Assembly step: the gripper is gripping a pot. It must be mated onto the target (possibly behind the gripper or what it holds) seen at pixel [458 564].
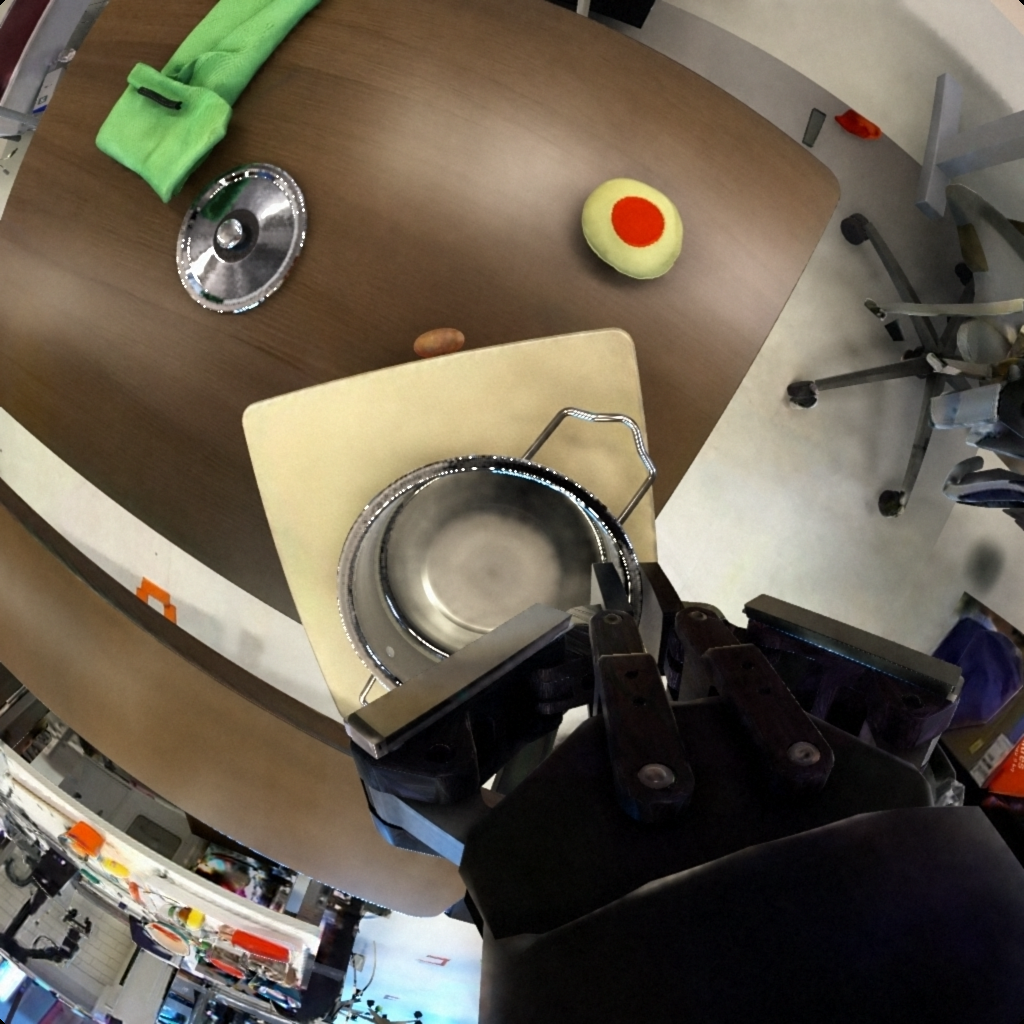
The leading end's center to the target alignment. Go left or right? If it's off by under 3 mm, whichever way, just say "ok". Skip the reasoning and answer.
left
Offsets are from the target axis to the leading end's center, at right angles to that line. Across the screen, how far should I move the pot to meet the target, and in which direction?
12.8 mm to the left
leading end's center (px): [492, 572]
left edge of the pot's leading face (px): [382, 545]
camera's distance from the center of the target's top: 18.6 cm
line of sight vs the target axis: 25.2°
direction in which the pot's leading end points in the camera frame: [0.03, -0.30, 0.95]
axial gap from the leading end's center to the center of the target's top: 2.5 mm
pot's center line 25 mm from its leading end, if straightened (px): [487, 604]
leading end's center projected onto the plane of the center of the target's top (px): [492, 569]
